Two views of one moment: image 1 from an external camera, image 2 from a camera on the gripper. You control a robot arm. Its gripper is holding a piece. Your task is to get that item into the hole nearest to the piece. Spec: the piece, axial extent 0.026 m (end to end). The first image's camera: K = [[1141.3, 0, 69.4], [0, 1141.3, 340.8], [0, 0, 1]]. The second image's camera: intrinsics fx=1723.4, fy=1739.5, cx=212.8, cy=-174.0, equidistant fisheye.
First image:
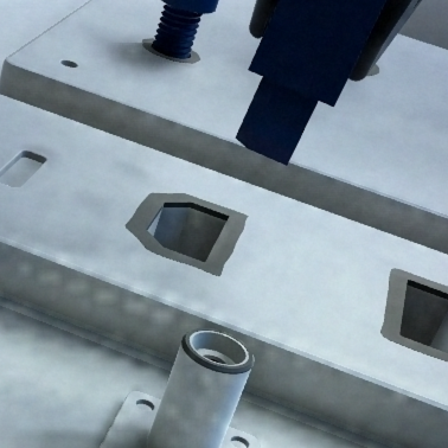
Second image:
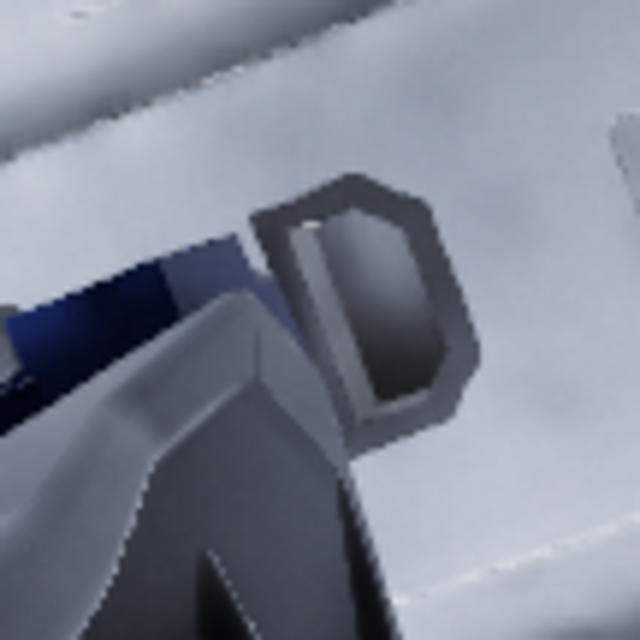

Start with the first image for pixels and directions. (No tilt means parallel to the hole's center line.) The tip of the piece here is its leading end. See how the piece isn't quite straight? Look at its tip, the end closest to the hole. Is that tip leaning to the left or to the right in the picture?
Left
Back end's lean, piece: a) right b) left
a
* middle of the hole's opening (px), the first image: (187, 227)
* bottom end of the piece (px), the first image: (267, 136)
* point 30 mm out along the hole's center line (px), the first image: (251, 35)
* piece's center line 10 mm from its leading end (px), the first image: (297, 71)
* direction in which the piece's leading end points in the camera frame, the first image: [-0.32, 0.79, 0.52]
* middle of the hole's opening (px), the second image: (370, 309)
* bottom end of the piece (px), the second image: (261, 367)
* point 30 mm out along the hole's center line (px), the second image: (299, 349)
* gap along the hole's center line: 17.1 mm
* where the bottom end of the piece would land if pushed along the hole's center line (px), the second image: (306, 343)
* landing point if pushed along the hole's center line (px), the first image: (229, 240)
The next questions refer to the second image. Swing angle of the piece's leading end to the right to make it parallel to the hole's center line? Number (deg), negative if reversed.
-4
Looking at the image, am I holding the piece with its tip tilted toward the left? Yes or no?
No
